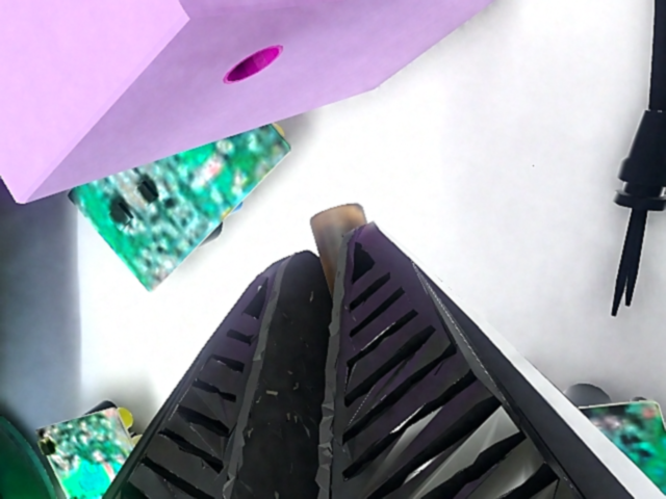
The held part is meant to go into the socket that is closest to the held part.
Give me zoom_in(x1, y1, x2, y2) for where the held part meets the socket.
zoom_in(140, 0, 450, 310)
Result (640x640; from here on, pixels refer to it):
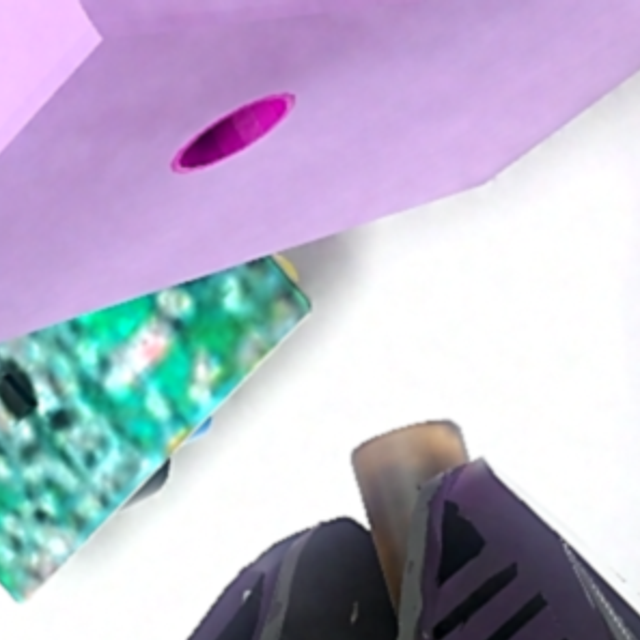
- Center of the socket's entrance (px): (233, 134)
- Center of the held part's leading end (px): (403, 438)
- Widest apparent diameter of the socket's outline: 124 px
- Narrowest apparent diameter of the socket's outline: 33 px
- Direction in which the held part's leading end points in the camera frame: [-0.28, -0.95, 0.16]
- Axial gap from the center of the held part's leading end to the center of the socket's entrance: 20.6 mm
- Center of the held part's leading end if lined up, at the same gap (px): (409, 436)
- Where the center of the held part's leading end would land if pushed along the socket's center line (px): (222, 128)
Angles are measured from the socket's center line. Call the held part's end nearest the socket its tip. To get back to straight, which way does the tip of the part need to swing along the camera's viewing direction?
Toward the camera
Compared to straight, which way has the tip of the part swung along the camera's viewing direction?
Away from the camera
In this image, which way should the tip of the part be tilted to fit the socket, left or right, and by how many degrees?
Left, 13 degrees
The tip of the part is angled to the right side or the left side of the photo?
It is angled to the right side.
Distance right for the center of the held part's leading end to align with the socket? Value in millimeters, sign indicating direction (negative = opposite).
0.4
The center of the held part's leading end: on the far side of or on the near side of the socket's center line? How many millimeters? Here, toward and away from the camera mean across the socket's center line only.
Near side, 2.3 mm
